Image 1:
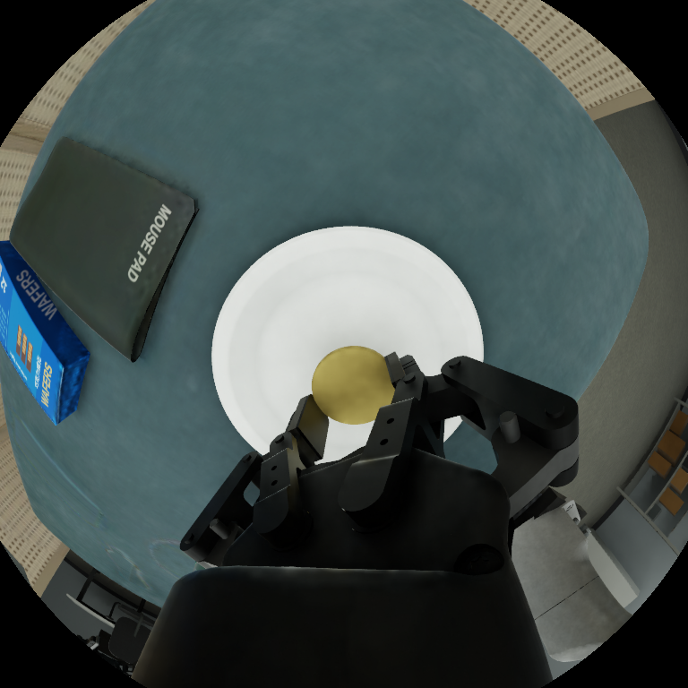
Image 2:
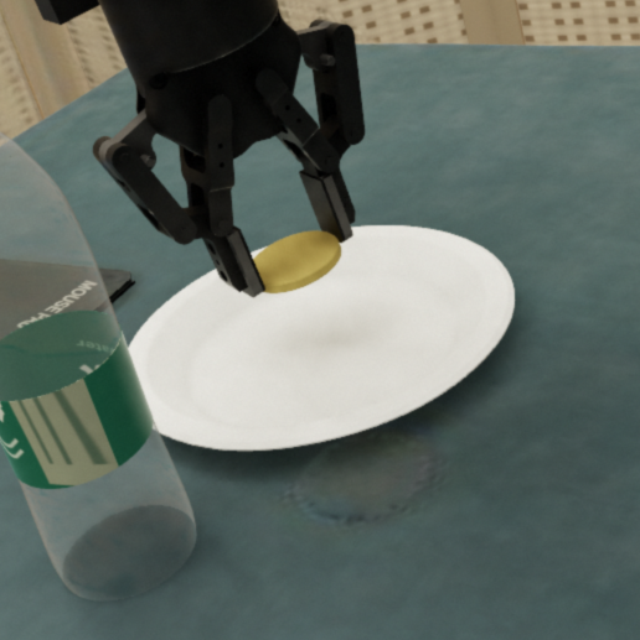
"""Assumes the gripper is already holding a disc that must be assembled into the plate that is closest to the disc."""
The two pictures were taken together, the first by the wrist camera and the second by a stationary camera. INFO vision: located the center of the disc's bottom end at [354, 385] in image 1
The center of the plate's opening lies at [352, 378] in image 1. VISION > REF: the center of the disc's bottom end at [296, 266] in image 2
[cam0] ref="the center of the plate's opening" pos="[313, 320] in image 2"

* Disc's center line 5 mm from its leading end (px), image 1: [354, 388]
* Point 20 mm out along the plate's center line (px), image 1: [355, 391]
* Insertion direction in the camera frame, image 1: [-0.05, -0.29, 0.96]
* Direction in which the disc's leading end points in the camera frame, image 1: [0.05, -0.30, 0.95]
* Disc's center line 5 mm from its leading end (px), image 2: [293, 258]
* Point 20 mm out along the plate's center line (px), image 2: [303, 287]
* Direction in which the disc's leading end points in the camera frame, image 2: [0.33, 0.83, 0.46]
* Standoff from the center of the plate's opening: 2.83 cm
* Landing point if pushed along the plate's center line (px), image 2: [309, 313]
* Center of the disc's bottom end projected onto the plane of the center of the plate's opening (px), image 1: [350, 367]
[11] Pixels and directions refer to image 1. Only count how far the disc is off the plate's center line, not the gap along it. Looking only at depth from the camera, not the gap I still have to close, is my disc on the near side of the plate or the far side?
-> It's on the near side.
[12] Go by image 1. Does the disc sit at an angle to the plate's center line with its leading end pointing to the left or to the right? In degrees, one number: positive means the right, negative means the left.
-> 6
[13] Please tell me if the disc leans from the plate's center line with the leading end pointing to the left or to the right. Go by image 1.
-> Right
